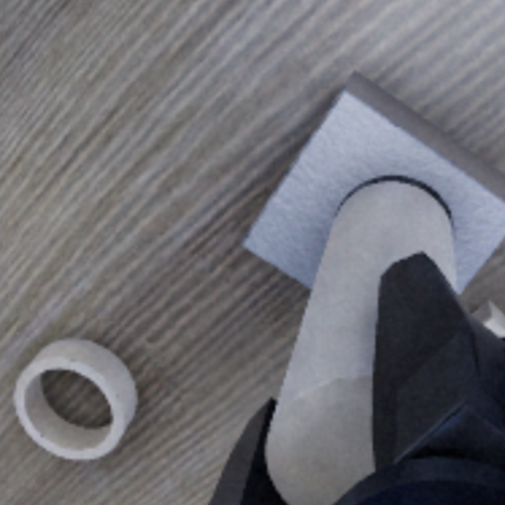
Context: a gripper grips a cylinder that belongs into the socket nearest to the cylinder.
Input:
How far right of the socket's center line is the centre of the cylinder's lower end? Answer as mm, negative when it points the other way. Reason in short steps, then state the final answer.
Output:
Leading end at [391, 239], socket at [393, 234]
Gap along the axis ≈ 3.1 mm
Pushed straight in, it lands at [392, 235]
Its miss has a component of 1.3 px left
Scale that way ≈ 4.02 px/mm
Offset = 1.3 / 4.02 = 0.3 mm
Answer: -0.3

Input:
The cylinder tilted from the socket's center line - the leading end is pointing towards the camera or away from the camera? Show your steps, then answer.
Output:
If it were straight, the cylinder would be seen about 18° from end-on
It's seen about 21° from end-on
Its tail end leans 21 - 18 = 3° away from the camera, so its leading end points towards the camera
Answer: Towards

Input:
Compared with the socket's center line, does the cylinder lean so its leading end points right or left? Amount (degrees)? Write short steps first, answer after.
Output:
Leading end at [391, 239]
50 mm back along its center line: [380, 335]
If it were straight, that would be at [386, 324]
The difference has a component of 5.4 px left
At about 5.32 px/mm, that's 5.4 / 5.32 = 1.0 mm
Its tail end leans asin(1.0 / 50) = 1° that way, so its leading end points right
Answer: Right, 1°

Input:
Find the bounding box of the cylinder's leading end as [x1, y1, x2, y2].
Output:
[331, 181, 452, 294]

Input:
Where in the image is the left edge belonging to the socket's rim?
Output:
[331, 231]

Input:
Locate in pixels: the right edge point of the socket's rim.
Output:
[454, 238]

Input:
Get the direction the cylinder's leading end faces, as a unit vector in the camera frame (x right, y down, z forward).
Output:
[0.09, -0.48, 0.87]

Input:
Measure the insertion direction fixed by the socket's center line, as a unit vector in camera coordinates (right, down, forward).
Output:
[0.07, -0.44, 0.90]

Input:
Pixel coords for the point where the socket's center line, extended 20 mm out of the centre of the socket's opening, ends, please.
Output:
[391, 262]
